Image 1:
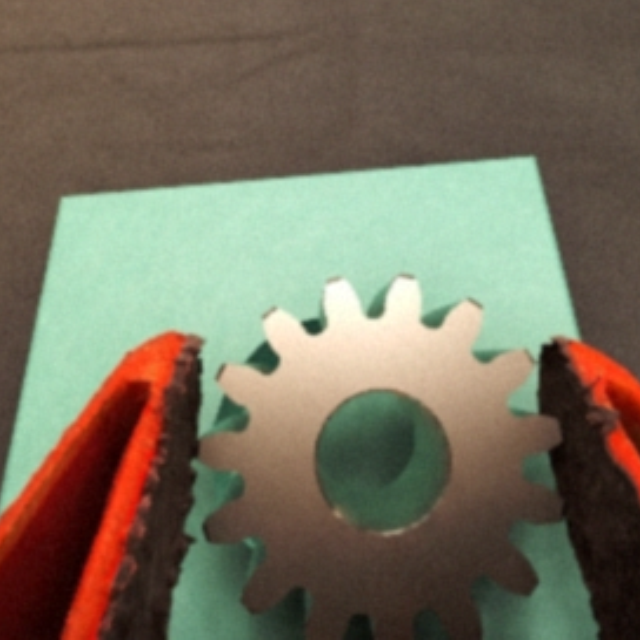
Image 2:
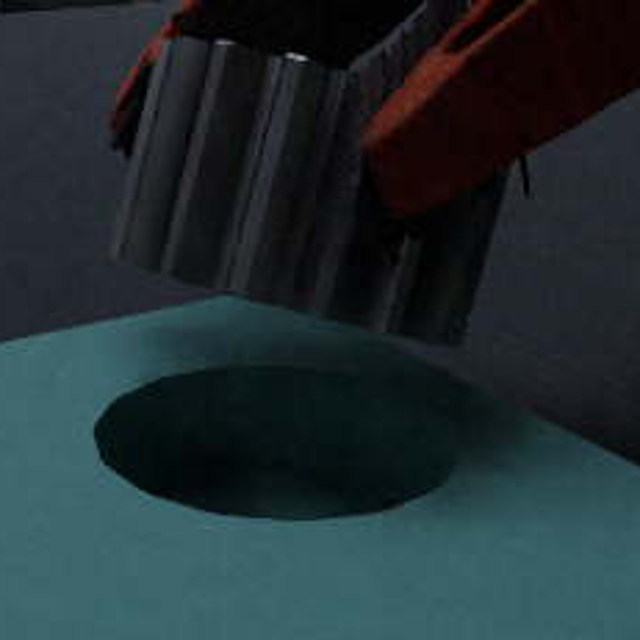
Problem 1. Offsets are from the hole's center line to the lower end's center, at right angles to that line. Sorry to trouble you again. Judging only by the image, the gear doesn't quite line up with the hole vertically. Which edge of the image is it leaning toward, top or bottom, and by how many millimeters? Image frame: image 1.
Bottom, 3.6 mm

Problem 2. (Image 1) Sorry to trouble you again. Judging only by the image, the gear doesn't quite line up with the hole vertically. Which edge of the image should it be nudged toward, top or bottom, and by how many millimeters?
Top, 3.6 mm

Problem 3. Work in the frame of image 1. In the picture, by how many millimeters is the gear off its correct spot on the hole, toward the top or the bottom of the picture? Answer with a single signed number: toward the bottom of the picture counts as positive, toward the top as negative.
+3.6 mm

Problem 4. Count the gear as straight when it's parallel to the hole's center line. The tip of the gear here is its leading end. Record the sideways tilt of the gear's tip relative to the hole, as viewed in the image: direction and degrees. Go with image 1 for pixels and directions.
Left, 7.1°

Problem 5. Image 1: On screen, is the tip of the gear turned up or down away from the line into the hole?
up

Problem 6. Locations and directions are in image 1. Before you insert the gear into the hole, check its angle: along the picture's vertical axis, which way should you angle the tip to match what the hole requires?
Down

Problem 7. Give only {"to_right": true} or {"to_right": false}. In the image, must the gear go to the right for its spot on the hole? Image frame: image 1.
{"to_right": false}
